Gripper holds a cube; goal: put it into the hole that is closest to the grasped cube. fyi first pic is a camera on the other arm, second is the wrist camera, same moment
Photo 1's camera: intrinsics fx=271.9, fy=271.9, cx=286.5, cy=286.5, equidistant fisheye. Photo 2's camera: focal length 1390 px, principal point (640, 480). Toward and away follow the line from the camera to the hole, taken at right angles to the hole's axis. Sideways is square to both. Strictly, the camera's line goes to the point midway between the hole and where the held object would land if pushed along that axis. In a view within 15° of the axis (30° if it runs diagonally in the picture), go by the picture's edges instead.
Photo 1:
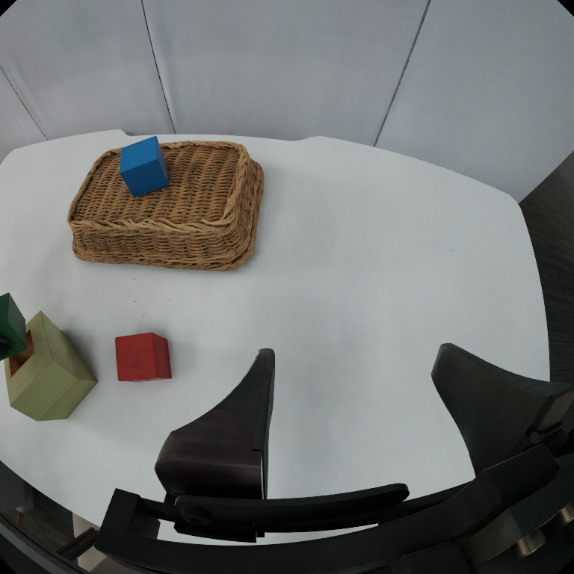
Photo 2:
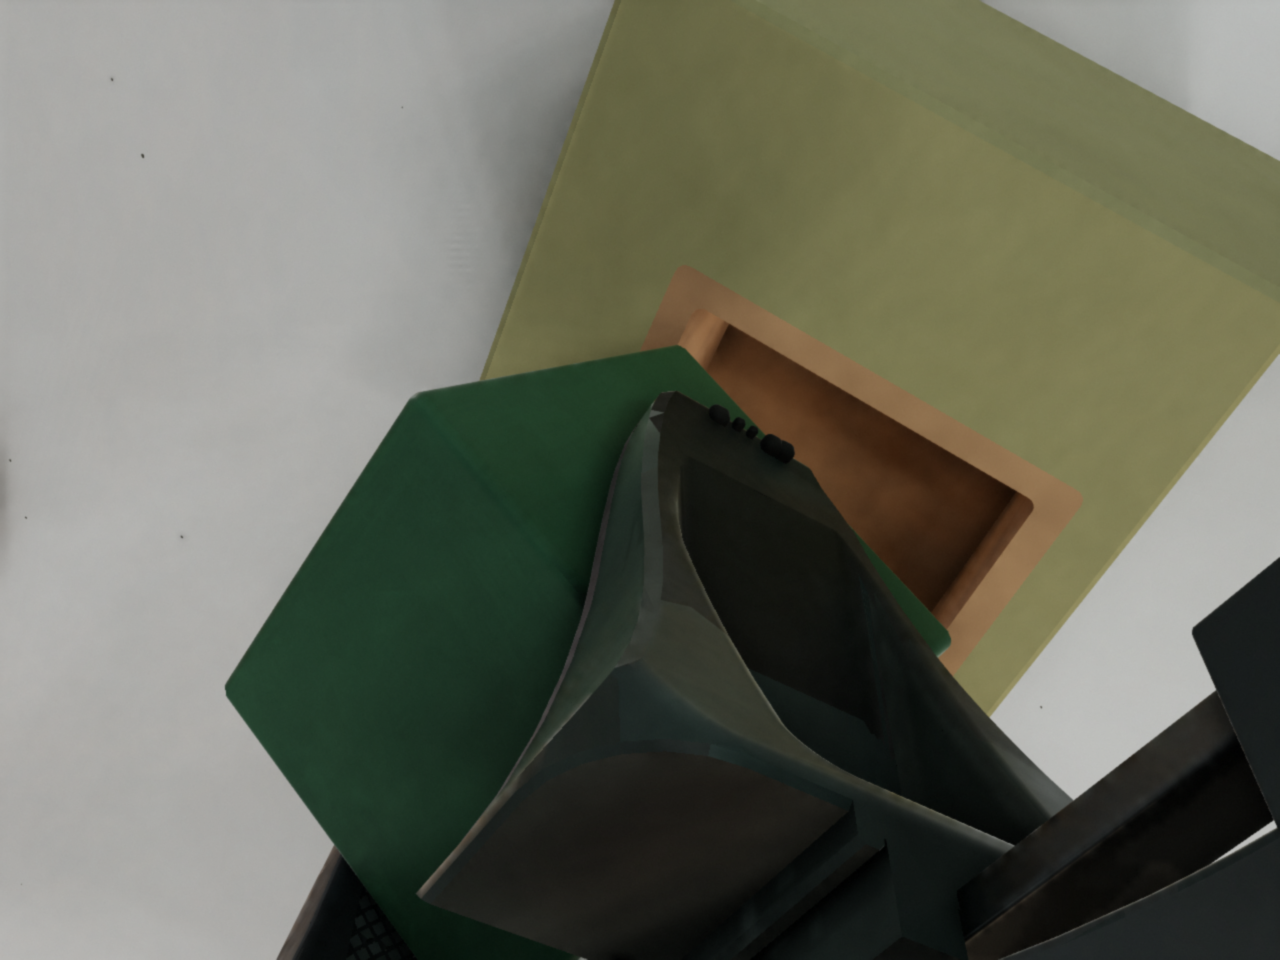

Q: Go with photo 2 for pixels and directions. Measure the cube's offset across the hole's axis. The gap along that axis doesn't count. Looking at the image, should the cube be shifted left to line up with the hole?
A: No
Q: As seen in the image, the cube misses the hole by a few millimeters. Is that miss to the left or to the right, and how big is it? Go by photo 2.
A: To the left, 3.8 mm
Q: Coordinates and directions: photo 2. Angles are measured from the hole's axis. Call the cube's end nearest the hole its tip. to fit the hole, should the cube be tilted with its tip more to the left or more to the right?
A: left
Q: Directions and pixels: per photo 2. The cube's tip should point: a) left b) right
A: a
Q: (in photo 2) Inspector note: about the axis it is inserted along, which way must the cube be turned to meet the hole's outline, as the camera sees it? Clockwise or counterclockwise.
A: counterclockwise
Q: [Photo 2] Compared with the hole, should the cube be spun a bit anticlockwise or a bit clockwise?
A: anticlockwise
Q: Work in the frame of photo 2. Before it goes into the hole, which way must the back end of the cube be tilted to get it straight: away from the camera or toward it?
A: The back end must be tilted 8° away from the camera.
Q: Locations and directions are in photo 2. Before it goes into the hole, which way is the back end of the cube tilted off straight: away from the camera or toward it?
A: The back end is tilted 8° toward the camera.
